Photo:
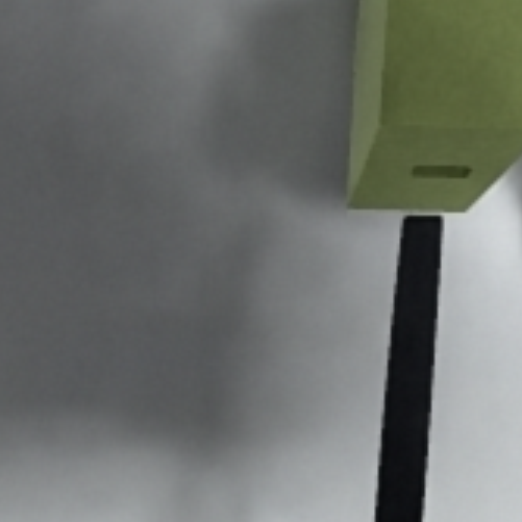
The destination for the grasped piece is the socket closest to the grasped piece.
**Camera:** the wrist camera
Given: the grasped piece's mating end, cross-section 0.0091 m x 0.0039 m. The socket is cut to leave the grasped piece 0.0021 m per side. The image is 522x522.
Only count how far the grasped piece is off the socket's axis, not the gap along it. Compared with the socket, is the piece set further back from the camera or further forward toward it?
Further forward
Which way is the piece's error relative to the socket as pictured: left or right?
Left
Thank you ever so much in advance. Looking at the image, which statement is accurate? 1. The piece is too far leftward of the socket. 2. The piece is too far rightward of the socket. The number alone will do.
1
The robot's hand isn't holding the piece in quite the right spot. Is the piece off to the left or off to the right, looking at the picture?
It's off to the left.
